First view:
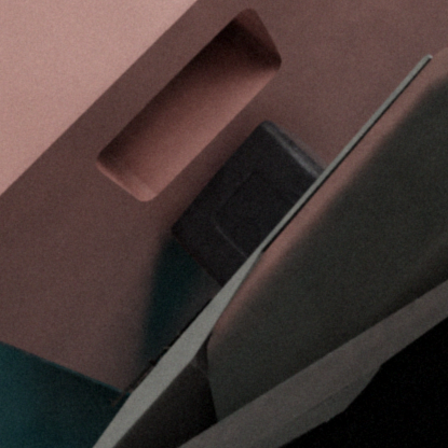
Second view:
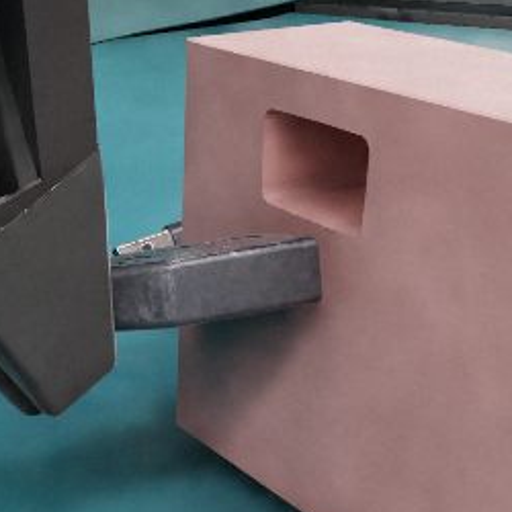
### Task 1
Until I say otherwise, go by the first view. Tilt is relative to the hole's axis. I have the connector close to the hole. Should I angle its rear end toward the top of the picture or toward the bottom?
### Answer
Top
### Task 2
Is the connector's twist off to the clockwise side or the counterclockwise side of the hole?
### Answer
counterclockwise
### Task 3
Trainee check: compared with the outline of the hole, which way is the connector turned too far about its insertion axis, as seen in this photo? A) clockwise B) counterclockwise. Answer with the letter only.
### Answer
B
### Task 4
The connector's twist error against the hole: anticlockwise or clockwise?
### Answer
The twist error is anticlockwise.
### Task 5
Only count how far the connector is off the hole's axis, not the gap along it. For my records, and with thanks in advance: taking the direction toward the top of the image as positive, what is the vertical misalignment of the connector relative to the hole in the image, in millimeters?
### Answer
-3 mm
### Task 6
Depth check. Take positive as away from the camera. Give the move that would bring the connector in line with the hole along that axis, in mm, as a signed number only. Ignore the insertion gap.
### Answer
-14
